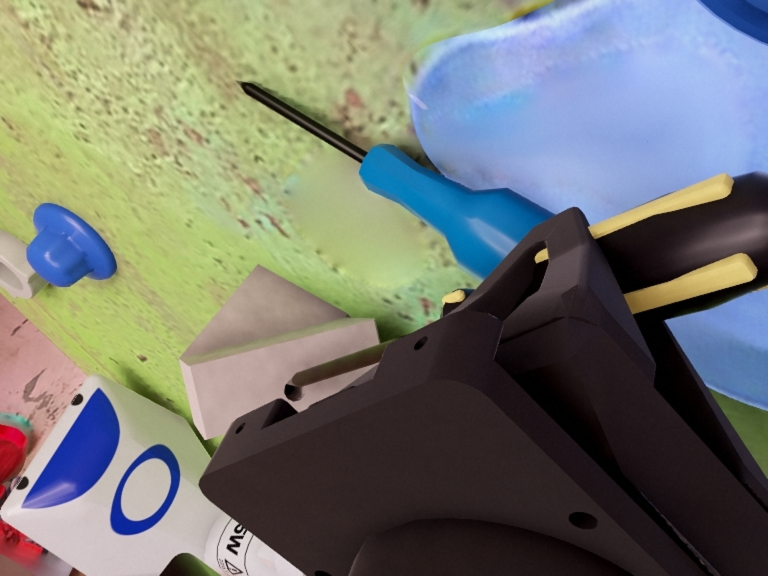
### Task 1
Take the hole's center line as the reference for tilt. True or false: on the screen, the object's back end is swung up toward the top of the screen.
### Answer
True
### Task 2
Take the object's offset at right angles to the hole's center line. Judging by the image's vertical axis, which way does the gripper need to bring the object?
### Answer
Down
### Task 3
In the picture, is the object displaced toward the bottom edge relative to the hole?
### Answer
No
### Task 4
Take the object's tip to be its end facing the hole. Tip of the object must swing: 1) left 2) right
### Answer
2
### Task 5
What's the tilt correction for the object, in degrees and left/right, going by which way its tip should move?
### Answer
19° right
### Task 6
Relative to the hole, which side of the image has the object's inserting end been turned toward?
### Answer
Left
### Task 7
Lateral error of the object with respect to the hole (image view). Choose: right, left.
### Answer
Left
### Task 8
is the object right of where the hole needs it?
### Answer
no
